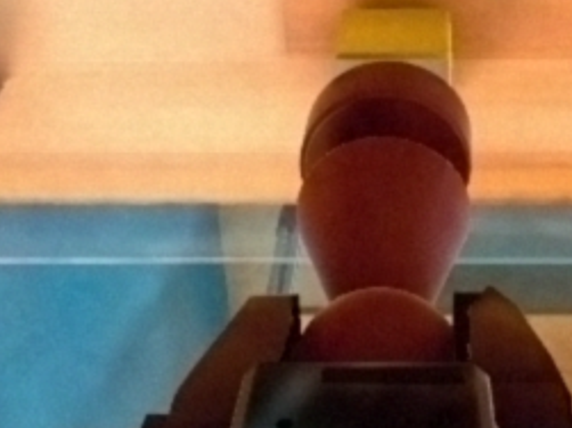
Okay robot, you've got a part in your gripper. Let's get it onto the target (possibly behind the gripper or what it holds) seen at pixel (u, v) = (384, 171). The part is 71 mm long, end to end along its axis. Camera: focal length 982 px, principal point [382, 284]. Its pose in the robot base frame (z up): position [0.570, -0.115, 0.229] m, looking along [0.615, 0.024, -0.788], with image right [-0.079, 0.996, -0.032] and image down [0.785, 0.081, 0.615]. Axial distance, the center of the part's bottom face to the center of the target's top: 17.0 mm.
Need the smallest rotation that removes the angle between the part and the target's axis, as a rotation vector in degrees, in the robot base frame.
[1, 2, 0]
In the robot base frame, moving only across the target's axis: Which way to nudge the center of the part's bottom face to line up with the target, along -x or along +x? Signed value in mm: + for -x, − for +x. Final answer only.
0
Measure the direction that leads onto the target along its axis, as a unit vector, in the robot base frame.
[0.00, 0.00, -1.00]
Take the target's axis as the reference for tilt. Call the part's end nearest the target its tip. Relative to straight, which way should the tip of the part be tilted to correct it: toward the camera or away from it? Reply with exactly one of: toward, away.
toward
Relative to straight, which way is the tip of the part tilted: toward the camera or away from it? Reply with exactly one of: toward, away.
away
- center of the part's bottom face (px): [383, 212]
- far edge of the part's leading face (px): [379, 282]
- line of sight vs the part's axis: 32 deg
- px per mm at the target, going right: 4.2
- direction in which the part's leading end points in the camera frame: [0.02, -0.59, 0.81]
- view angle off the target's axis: 31 deg
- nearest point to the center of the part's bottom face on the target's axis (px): [382, 211]
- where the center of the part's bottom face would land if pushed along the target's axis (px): [385, 172]
